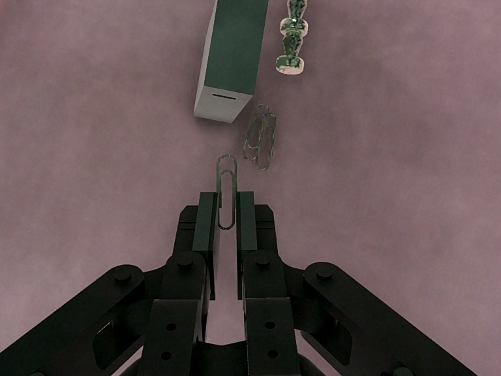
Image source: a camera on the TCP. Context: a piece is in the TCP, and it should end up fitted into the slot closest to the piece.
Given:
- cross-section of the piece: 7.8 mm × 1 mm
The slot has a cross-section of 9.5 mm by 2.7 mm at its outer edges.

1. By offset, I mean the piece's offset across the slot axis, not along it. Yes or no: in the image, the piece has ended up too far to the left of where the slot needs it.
No

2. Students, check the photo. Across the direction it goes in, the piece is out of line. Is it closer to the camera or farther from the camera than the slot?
Closer

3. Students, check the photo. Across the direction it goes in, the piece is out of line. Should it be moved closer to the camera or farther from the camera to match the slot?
Farther

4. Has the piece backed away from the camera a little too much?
No

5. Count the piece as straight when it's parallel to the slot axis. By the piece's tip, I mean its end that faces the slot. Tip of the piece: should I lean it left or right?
Right.
